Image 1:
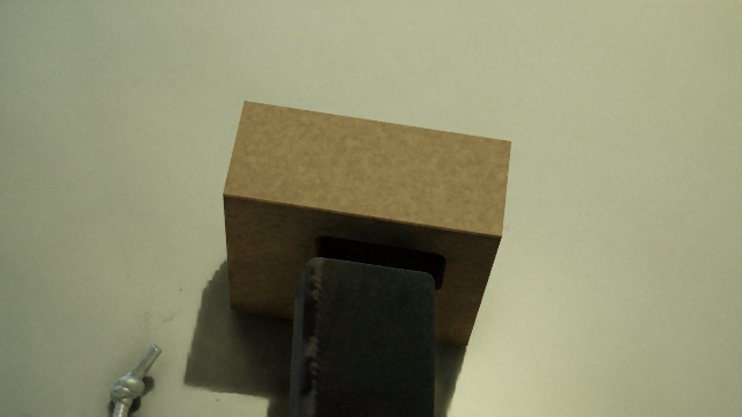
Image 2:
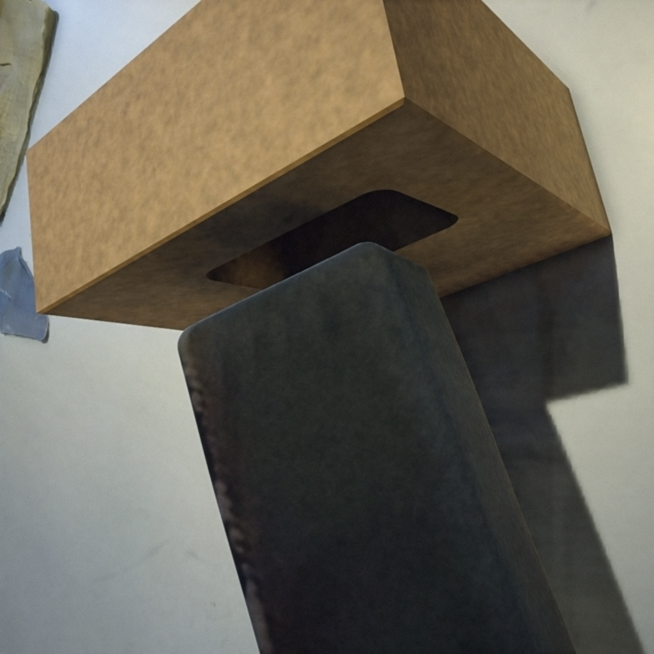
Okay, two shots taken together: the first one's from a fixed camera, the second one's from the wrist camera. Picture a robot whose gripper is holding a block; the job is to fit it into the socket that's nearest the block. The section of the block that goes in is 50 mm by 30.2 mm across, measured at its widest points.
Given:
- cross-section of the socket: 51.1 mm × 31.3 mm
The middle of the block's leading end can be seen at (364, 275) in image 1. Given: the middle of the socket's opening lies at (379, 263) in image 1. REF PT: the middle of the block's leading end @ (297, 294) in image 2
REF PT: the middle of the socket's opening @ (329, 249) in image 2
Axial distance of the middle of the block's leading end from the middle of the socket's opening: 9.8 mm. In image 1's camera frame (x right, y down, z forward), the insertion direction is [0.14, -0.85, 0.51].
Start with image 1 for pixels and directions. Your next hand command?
Tilt the block's rear end 7° left and 4° to the near side, pivoting on its leading end. Twist it 11° counterclockwise, as seen from its rear end. Move the block 5.0 mm right and 7.2 mm to the far side. Then push it straight in.
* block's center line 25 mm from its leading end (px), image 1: (362, 337)
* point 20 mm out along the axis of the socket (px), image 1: (372, 310)
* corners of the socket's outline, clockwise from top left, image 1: (315, 234), (449, 254), (440, 292), (313, 272)
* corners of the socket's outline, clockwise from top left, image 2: (197, 277), (383, 182), (466, 220), (291, 295)
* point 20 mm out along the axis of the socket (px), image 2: (345, 337)
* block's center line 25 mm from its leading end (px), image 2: (333, 407)
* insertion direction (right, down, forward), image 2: [-0.17, -0.95, 0.26]
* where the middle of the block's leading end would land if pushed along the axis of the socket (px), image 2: (290, 251)
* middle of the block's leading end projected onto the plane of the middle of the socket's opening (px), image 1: (368, 253)
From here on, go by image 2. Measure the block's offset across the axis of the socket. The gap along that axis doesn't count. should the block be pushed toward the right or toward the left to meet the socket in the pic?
toward the right
